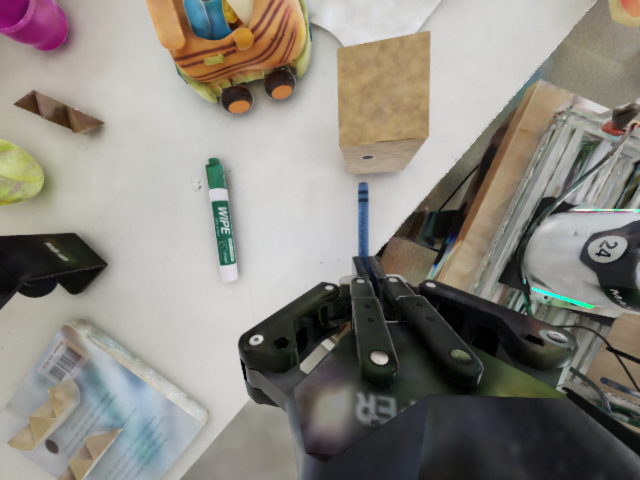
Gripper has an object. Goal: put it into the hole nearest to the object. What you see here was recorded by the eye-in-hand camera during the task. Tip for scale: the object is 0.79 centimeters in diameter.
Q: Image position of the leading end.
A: (363, 183)

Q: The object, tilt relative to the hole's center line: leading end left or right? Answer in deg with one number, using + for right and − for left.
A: 0

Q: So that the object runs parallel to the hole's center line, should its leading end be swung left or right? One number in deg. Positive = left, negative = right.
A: 0

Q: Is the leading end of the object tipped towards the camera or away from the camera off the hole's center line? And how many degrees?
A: away, 4°

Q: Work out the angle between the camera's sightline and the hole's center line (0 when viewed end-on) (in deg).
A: 75°

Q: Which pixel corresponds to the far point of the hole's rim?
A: (367, 159)

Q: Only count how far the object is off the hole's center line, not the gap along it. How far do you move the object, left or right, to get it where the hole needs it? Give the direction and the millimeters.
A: 3.5 mm right

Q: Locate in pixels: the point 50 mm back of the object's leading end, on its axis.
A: (363, 249)

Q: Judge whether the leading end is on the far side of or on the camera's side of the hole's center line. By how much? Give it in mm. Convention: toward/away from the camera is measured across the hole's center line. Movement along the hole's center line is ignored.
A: Unclear from this view: probably between 8.0 mm to the camera's side and 4.0 mm to the far side. A closer look or another angle would help.

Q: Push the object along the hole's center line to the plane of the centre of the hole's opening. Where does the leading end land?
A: (362, 157)

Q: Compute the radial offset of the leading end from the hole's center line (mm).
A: 3.5 mm
